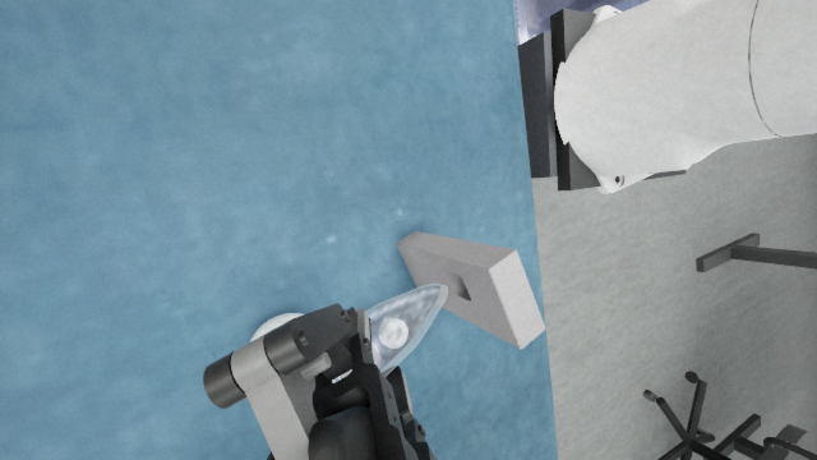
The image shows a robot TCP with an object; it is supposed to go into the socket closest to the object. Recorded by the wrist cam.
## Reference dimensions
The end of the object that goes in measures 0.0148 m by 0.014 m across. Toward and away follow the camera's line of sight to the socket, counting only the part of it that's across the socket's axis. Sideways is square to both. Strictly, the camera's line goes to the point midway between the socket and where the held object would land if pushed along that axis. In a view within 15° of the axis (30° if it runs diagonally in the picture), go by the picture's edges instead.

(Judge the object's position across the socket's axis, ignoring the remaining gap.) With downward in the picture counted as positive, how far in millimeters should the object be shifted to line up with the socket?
+5.5 mm
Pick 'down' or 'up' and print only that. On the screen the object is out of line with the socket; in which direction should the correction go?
down
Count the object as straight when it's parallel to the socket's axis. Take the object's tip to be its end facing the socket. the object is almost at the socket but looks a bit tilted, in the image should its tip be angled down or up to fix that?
its tip should be angled down.
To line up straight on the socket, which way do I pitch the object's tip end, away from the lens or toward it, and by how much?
Toward the lens, 5°
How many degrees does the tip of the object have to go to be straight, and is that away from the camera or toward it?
5°, toward the camera
